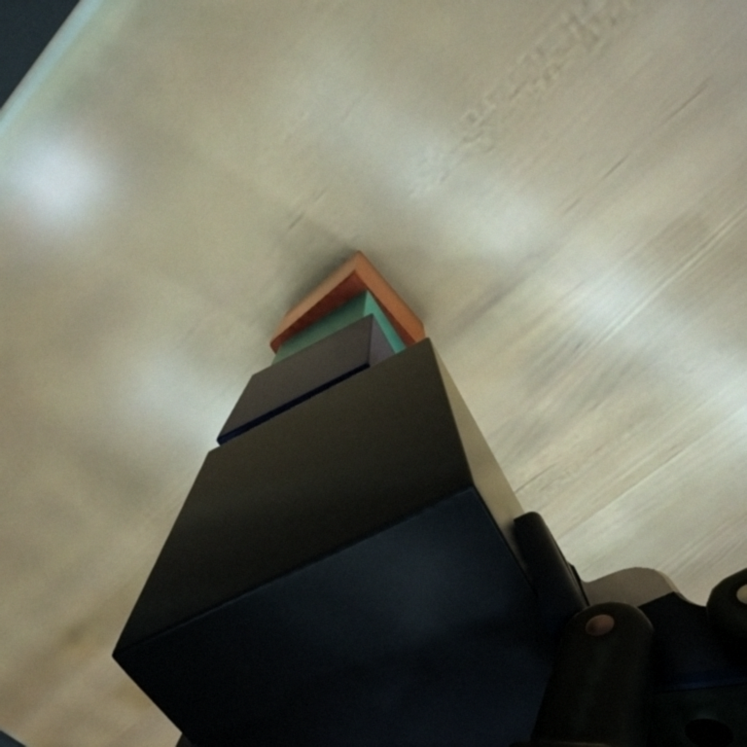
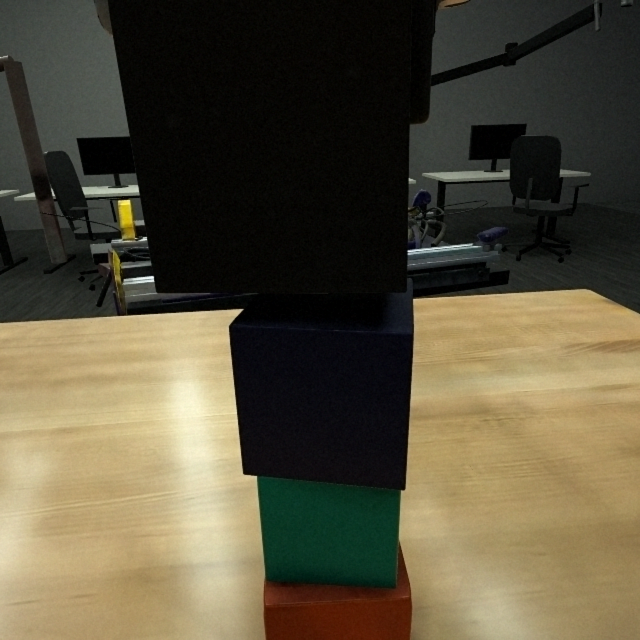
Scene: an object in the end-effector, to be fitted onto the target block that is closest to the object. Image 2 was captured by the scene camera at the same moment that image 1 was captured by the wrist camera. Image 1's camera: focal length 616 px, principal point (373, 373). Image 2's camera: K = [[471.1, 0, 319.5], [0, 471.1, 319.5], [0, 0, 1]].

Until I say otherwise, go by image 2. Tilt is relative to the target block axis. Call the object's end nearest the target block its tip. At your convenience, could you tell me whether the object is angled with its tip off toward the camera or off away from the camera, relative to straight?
Toward
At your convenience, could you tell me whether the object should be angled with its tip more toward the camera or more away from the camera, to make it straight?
Away
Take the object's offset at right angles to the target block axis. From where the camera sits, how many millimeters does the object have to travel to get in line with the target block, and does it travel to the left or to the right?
9.1 mm, to the right
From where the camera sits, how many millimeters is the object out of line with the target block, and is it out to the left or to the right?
9.1 mm, to the left
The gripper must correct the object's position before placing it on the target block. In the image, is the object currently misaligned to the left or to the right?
To the left
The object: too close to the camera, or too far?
Too far
